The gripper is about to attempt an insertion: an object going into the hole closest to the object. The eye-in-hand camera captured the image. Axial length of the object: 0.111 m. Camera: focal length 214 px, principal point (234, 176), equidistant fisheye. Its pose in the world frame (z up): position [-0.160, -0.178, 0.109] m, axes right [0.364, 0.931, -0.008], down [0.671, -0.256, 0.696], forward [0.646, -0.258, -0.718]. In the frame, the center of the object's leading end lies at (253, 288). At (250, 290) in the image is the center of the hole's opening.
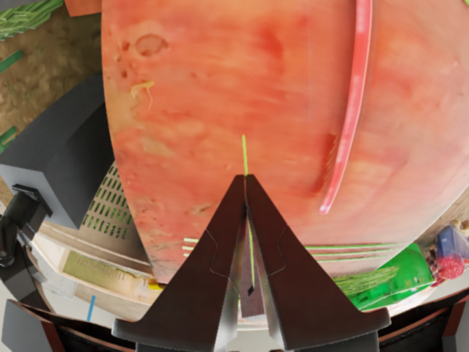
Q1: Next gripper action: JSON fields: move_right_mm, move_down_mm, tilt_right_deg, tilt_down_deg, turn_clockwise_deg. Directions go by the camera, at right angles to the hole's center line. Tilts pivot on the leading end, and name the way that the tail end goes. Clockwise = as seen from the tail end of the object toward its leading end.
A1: {"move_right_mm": -2.9, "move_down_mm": 0.5, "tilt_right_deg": -15, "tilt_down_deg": 16, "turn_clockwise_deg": 0}
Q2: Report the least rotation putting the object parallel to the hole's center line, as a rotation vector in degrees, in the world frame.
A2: [0, 17, 15]
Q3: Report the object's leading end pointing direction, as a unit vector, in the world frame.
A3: [0.92, -0.26, 0.28]
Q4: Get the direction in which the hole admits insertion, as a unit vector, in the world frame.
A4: [1.00, -0.01, 0.00]
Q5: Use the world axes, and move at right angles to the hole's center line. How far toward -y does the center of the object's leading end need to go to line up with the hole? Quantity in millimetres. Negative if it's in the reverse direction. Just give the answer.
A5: 3
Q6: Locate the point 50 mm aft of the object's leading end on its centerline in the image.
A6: (250, 241)
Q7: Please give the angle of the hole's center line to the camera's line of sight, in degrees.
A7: 22°
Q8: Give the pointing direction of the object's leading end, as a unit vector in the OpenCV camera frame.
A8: [0.09, 0.88, 0.46]
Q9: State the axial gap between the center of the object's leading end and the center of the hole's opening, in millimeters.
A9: 3 mm
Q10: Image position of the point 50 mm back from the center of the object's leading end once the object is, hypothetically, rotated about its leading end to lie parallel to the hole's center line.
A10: (227, 265)
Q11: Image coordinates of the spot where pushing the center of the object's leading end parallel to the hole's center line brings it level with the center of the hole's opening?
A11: (254, 289)
